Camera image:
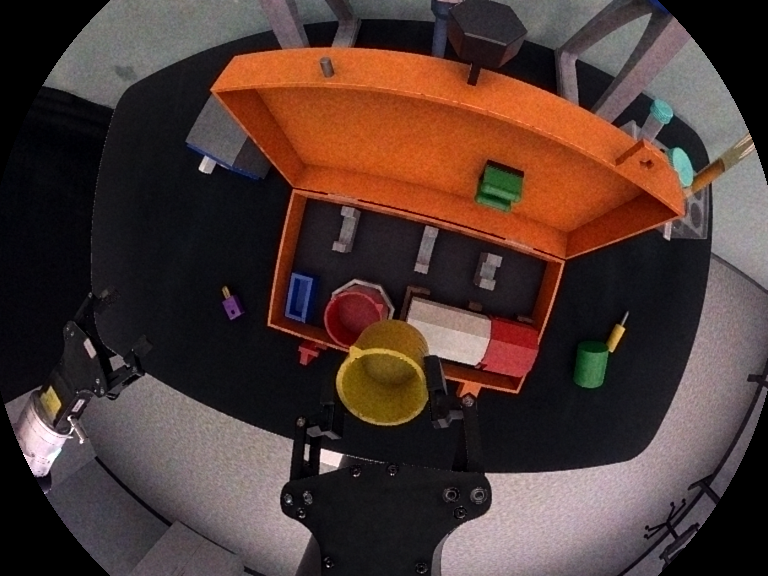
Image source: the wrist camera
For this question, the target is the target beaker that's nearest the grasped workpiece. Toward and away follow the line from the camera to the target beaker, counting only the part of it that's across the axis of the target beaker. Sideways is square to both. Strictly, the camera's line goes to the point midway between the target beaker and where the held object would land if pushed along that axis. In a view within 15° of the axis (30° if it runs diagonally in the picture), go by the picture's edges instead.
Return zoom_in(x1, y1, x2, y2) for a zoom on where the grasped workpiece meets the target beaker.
zoom_in(280, 230, 520, 470)
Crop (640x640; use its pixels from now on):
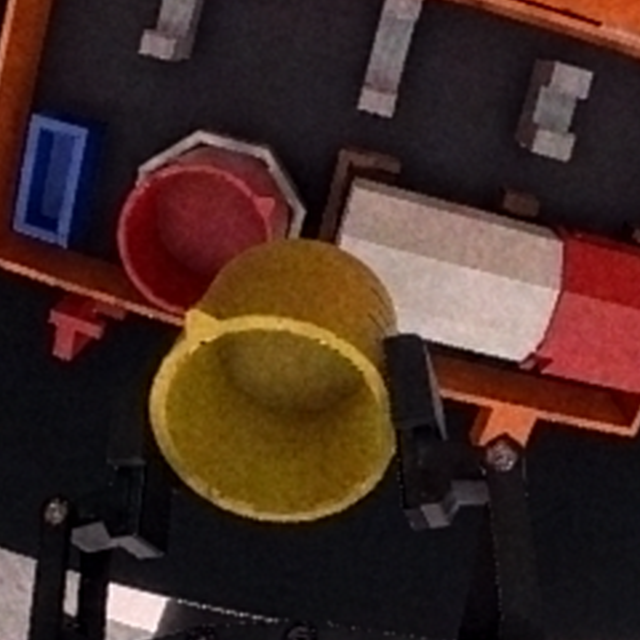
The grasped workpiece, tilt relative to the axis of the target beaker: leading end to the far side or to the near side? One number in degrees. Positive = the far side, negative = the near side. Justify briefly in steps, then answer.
If it were straight, the grasped workpiece would be seen about 23° from end-on
It's seen about 27° from end-on
Its rear end leans 27 - 23 = 4° to the far side, so its leading end points to the near side
Answer: -4
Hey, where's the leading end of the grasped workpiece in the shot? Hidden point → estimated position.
(299, 330)
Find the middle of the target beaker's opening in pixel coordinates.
(194, 242)
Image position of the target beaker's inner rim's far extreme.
(162, 301)
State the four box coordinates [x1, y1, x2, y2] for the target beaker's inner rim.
[124, 170, 266, 311]
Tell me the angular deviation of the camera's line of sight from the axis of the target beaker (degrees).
21°
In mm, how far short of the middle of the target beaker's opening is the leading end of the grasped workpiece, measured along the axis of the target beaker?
Can't tell exactly from this far: roughly 64 to 91 mm. A closer look would help.
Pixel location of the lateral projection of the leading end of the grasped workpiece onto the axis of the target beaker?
(128, 318)
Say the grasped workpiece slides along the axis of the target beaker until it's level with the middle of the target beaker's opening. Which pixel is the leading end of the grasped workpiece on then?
(319, 249)
